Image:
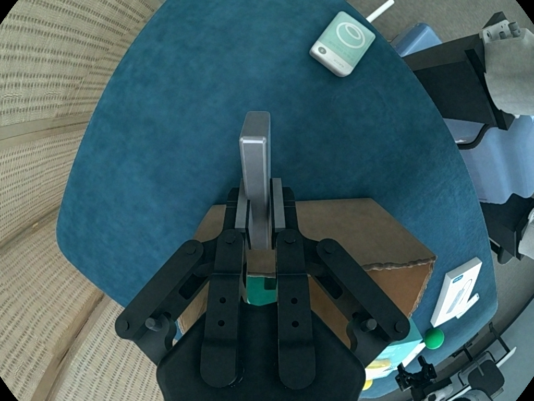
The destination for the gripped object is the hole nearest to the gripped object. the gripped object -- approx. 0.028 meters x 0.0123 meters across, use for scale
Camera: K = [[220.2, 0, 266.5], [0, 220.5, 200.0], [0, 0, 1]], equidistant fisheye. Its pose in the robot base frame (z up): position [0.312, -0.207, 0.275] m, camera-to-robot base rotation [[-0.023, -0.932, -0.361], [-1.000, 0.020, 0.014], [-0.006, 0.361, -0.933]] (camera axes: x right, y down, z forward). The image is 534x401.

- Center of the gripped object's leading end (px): (261, 234)
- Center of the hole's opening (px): (270, 277)
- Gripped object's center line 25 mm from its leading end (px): (260, 214)
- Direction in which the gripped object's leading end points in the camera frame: [0.01, 0.66, 0.75]
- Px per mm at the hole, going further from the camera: 0.8
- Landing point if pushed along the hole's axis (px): (265, 275)
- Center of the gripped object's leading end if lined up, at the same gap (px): (268, 236)
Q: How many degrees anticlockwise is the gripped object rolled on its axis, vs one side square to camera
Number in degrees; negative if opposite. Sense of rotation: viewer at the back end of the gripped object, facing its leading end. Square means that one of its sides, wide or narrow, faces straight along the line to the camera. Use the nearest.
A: -7
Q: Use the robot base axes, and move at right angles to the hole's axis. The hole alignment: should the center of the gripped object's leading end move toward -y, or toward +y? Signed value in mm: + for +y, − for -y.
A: -5
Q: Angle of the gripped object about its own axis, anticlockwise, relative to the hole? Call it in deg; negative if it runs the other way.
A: -3
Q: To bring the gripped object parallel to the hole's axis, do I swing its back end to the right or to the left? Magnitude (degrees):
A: 1° left
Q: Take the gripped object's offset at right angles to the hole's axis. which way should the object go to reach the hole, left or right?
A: right
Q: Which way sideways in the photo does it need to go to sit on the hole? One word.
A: right
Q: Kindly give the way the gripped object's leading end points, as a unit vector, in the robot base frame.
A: [-0.89, 0.01, -0.46]
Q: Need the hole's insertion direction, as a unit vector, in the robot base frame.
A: [-0.88, 0.00, -0.47]
